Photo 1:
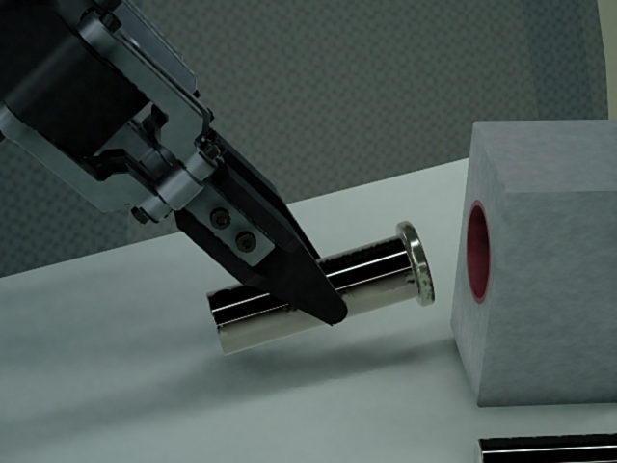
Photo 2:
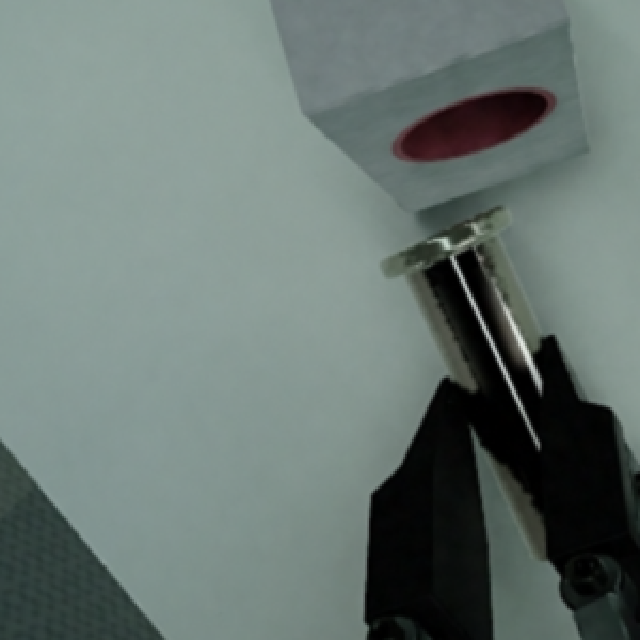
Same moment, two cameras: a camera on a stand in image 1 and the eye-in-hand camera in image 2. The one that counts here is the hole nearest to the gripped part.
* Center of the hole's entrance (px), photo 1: (477, 251)
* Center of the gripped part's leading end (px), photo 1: (421, 261)
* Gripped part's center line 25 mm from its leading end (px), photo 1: (342, 285)
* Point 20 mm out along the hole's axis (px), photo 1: (409, 253)
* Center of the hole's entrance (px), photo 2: (473, 127)
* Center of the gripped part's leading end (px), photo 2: (440, 232)
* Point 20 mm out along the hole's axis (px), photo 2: (506, 233)
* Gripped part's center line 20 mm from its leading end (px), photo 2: (484, 329)
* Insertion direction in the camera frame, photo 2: [-0.28, -0.95, 0.11]
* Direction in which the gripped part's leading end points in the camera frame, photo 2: [-0.41, -0.90, -0.12]
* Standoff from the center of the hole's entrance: 13.5 mm
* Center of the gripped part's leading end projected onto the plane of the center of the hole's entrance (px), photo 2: (420, 165)
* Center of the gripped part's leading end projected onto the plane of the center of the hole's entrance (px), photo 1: (465, 260)

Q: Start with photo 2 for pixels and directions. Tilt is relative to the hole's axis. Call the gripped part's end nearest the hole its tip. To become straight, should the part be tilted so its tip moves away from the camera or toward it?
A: It should be tilted so its tip moves away from the camera.

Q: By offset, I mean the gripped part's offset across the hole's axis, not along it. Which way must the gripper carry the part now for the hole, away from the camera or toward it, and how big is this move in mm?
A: Toward the camera, 12.1 mm.

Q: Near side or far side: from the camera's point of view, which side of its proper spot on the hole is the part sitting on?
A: Far side

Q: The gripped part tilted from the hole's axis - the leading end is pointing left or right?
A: Left

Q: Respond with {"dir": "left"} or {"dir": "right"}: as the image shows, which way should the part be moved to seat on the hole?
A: {"dir": "right"}

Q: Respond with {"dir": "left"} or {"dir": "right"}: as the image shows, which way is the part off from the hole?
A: {"dir": "left"}
